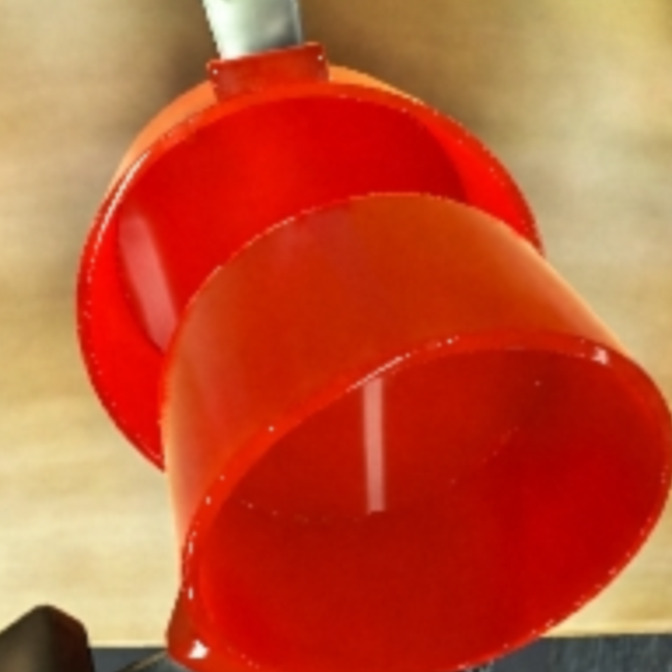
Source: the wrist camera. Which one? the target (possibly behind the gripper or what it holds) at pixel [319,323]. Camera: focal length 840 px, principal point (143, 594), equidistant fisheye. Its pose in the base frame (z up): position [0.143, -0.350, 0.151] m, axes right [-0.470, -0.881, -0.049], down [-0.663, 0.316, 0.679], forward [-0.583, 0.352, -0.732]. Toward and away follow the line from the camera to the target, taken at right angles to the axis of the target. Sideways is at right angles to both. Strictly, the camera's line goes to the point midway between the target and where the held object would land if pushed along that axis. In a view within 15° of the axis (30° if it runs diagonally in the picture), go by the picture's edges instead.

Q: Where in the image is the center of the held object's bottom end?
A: (366, 377)
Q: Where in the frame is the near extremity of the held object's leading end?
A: (311, 202)
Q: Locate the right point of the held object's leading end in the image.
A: (554, 310)
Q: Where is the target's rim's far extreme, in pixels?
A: (378, 497)
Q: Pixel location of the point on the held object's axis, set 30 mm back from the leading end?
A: (439, 536)
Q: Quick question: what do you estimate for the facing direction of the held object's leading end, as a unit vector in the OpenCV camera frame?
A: [-0.11, -0.79, 0.60]
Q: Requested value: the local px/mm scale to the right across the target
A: 6.6
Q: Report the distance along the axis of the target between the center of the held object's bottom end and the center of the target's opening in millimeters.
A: 11.0 mm
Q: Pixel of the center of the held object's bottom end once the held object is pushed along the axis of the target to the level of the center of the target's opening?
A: (354, 343)
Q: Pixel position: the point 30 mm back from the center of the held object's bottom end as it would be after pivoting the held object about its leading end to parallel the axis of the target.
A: (410, 504)
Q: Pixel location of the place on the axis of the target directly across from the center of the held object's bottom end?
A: (330, 356)
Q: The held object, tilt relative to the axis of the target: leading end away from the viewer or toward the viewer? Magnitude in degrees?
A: Toward, 12.9 degrees
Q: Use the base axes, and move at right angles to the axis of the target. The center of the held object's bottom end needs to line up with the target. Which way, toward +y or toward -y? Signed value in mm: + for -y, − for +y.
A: -3.6
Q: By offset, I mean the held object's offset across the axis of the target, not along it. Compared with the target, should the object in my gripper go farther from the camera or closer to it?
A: It should go closer to the camera.
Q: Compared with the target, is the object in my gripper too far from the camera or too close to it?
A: It's too far from the camera.
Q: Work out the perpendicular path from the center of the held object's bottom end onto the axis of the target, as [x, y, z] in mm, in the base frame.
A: [5.2, 3.6, 0.0]
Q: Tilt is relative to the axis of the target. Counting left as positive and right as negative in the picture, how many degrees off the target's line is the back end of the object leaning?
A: -4.4°
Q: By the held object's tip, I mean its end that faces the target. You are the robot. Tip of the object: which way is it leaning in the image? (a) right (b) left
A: b
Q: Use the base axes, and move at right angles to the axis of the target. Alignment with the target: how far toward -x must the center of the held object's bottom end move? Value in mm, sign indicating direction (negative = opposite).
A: -5.2
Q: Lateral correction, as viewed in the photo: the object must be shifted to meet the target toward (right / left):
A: Left
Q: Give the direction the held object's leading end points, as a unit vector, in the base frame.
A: [0.23, 0.06, -0.97]
